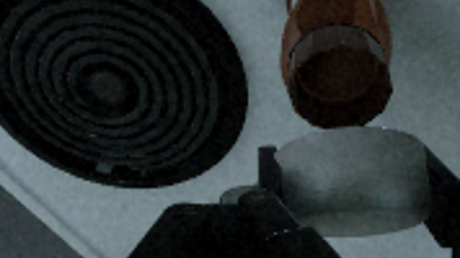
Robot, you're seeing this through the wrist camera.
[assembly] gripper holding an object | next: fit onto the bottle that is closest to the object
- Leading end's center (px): (347, 156)
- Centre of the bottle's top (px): (339, 90)
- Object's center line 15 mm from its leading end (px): (351, 197)
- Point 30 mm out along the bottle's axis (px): (345, 132)
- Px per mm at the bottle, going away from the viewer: 1.8
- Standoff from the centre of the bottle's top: 44.0 mm
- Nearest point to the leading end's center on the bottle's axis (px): (348, 157)
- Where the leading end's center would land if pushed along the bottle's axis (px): (338, 90)
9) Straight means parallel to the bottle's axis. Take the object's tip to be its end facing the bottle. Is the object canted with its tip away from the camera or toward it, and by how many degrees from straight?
Tip toward the camera, 27°
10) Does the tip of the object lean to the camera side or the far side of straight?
It leans to the camera side, by 27°.
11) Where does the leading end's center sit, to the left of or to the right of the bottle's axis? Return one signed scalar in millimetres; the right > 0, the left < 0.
-0.5
